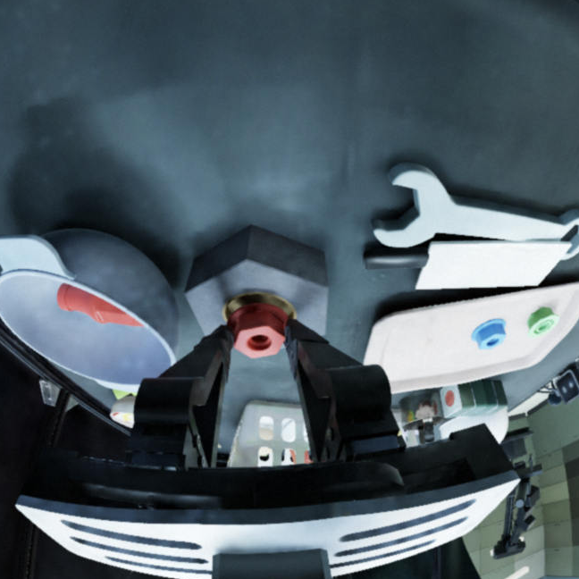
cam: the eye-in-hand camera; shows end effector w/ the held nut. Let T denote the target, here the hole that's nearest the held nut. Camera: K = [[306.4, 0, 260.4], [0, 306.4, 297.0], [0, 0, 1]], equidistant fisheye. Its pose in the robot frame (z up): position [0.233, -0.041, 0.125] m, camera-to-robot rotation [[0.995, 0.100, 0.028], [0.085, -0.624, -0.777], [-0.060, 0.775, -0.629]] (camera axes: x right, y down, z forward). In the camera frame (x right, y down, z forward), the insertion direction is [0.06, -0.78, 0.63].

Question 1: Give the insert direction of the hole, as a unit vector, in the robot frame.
[0.00, 0.00, -1.00]
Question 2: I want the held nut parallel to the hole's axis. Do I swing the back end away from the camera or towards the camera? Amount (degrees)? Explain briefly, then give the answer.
Leading end at (258, 325)
10 mm back along its center line: (259, 339)
If it were straight, that would be at (257, 340)
The difference has a component of 1.6 px towards the camera
At about 0.98 px/mm, that's 1.6 / 0.98 = 1.6 mm
Its back end leans asin(1.6 / 10) = 9° that way, so its leading end points away from the camera
Answer: 9 degrees away
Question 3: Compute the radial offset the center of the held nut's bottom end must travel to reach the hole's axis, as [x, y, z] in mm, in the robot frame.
[0.2, 0.2, 0.0]
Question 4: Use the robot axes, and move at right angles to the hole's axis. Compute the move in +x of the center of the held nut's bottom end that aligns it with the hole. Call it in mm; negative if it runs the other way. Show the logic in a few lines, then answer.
Move right ≈ 0.2 mm, along [1.00, 0.04, 0.00]
Move away from the camera ≈ -0.2 mm, along [0.04, -1.00, 0.00]
x: 0.2 × 1.0 + -0.2 × 0.04 = 0.2 mm
Answer: 0.2
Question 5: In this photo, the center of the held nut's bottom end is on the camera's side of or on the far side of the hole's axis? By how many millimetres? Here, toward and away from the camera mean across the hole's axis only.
0.2 mm to the far side
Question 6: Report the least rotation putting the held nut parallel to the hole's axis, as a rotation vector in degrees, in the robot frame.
[9, -6, 0]
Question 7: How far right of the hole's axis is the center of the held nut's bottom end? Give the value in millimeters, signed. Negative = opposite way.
-0.2
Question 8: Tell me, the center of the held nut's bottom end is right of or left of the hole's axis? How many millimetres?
0.2 mm left
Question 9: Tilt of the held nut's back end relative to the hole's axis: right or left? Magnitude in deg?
6 degrees right
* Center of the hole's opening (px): (259, 316)
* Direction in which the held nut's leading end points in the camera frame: [-0.05, -0.67, 0.74]
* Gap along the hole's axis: 5.8 mm
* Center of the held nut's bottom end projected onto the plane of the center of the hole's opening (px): (258, 316)
